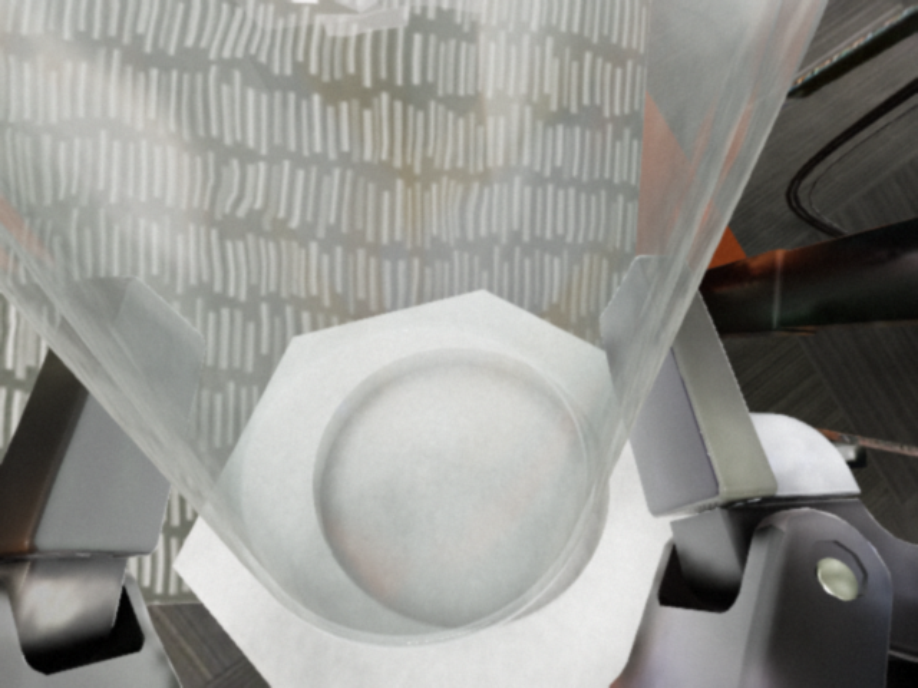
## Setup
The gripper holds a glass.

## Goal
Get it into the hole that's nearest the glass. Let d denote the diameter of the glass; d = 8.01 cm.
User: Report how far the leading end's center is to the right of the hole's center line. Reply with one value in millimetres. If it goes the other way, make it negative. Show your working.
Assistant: Leading end at [418, 444], hole at [462, 456]
Gap along the axis ≈ 22.8 mm
Pushed straight in, it lands at [420, 484]
Its miss has a component of 40.9 px to the left
Scale that way ≈ 3.53 px/mm
Offset = 40.9 / 3.53 = 11.6 mm
So: -11.6

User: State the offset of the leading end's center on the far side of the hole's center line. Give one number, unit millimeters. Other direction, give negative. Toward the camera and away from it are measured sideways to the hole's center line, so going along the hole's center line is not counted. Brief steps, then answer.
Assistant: Leading end at [418, 444], hole at [462, 456]
Gap along the axis ≈ 22.8 mm
Pushed straight in, it lands at [420, 484]
Its miss has a component of 29.9 px nearer to the camera
Scale that way ≈ 3.33 px/mm
Offset = 29.9 / 3.33 = 9.0 mm
So: -9.0

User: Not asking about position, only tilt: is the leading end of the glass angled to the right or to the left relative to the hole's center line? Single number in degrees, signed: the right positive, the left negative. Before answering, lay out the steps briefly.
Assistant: Leading end at [418, 444]
50 mm back along its center line: [399, 265]
If it were straight, that would be at [409, 278]
The difference has a component of 12.2 px to the left
At about 6.69 px/mm, that's 12.2 / 6.69 = 1.8 mm
Its back end leans asin(1.8 / 50) = 2° that way, so its leading end points to the right
So: 2

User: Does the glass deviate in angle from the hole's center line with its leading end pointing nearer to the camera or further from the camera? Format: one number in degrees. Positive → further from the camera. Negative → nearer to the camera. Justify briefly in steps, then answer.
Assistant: If it were straight, the glass would be seen about 29° from end-on
It's seen about 32° from end-on
Its back end leans 32 - 29 = 3° further from the camera, so its leading end points nearer to the camera
So: -3

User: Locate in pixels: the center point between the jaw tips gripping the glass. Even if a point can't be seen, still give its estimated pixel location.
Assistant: [403, 256]

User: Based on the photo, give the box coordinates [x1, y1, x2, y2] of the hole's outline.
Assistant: [312, 348, 608, 627]

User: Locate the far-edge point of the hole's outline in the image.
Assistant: [462, 347]

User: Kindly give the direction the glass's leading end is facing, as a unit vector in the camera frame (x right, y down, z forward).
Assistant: [-0.01, 0.71, 0.70]

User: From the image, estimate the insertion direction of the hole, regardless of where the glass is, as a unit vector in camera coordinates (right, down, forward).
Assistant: [-0.05, 0.67, 0.74]

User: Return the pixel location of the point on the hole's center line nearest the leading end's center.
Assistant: [467, 413]
